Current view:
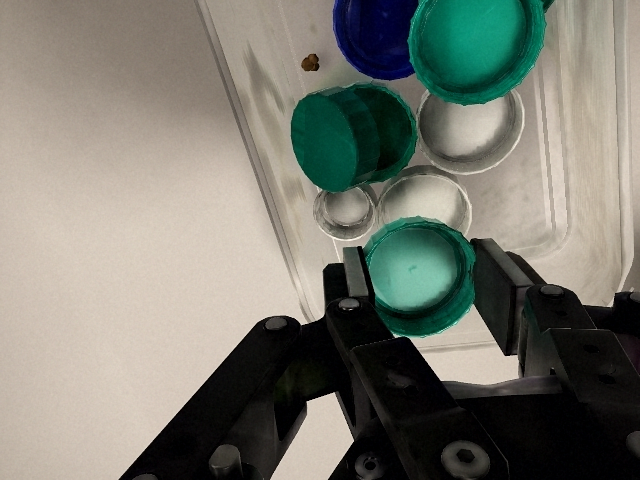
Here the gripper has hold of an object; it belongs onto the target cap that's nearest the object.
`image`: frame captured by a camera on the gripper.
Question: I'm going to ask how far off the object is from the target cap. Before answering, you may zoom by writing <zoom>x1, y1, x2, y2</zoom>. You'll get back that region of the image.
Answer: <zoom>320, 90, 600, 370</zoom>
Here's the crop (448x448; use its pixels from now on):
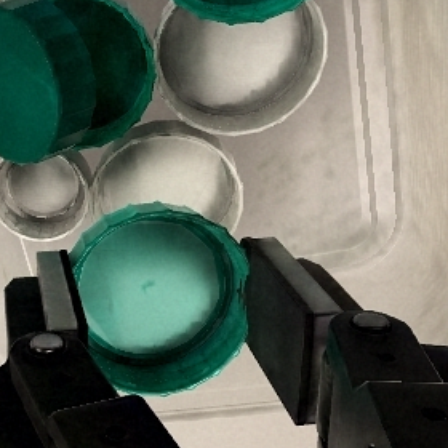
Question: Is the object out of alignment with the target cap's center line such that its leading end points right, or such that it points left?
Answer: left
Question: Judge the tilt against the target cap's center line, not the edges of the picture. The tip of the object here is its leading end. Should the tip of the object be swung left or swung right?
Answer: It should be swung right.
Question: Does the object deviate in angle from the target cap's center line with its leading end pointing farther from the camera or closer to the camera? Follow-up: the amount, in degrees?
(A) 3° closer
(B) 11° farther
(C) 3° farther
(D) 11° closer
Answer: B
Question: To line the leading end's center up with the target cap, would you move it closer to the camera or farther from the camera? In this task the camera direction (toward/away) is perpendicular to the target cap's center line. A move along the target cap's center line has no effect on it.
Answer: closer
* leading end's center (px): [148, 287]
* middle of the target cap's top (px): [164, 204]
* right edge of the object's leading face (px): [239, 283]
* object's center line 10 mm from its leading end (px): [157, 303]
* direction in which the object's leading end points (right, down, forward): [-0.01, -0.28, 0.96]
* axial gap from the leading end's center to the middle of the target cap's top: 40 mm
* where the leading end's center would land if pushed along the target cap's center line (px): [150, 211]
